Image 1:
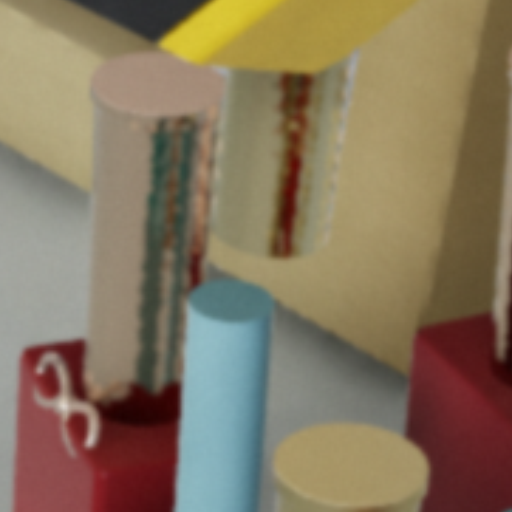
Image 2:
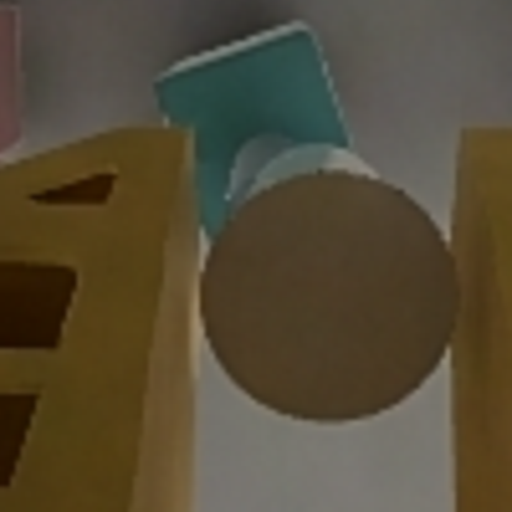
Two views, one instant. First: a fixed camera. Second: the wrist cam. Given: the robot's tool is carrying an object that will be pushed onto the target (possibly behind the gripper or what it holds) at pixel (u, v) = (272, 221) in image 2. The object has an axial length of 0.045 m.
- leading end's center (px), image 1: [269, 230]
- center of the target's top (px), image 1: [231, 301]
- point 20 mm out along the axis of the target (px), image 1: [243, 137]
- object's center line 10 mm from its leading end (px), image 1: [279, 146]
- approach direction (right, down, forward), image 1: [-0.07, 0.86, 0.50]
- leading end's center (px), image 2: [316, 214]
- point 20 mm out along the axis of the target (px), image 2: [273, 260]
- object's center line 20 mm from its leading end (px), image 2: [321, 243]
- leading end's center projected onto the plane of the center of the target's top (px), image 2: [313, 197]
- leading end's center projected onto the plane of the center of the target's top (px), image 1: [263, 316]
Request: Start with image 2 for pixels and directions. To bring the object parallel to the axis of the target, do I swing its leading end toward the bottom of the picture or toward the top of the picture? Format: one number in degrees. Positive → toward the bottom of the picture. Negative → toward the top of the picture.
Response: -3
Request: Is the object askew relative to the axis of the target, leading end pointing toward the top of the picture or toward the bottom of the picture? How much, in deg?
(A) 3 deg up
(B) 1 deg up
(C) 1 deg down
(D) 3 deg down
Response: D
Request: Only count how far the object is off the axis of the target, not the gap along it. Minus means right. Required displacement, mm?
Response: 4 mm
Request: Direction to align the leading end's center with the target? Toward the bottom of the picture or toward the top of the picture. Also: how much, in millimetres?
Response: 2 mm down
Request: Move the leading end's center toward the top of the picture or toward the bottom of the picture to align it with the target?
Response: down
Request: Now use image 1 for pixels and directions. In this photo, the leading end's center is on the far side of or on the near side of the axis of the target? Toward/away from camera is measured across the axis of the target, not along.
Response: near side
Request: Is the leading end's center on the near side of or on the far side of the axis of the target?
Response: near side
